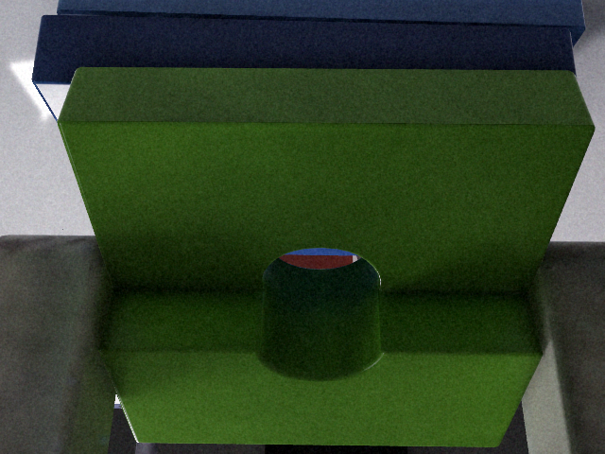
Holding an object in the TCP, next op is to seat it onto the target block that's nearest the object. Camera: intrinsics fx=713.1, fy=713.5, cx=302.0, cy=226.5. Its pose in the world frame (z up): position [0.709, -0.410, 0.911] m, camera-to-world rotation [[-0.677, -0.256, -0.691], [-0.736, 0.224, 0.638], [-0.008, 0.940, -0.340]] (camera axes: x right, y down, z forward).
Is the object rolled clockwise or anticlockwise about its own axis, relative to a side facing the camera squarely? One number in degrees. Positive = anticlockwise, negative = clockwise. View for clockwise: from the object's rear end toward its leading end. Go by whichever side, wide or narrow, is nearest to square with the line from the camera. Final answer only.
-1
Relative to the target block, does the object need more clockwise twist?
Yes.
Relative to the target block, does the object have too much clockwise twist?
No.
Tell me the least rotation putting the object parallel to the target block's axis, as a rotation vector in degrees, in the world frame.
[-14, -16, 0]
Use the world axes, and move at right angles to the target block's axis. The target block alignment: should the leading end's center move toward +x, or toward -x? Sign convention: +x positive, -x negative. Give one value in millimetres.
-6.3
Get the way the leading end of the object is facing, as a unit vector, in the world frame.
[-0.27, 0.24, -0.93]
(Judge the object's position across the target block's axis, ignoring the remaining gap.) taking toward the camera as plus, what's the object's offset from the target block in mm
+11.3 mm
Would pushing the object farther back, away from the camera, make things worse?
No
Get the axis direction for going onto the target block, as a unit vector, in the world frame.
[0.00, 0.00, -1.00]
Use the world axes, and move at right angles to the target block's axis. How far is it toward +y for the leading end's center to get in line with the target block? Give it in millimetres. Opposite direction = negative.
9.9
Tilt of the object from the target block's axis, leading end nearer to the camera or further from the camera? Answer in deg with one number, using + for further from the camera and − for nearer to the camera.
21
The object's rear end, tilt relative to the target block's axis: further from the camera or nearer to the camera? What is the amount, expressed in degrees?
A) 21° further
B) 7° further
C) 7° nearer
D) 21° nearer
D
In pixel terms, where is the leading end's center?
[319, 233]
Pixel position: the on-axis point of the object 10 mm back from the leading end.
[320, 287]
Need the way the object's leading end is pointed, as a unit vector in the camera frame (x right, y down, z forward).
[0.01, -0.75, 0.66]
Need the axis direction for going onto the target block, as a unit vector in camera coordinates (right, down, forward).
[0.01, -0.94, 0.34]
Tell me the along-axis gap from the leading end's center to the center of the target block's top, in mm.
11.1
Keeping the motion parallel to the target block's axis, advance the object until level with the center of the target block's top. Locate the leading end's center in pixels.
[319, 166]
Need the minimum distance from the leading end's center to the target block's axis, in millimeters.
11.8
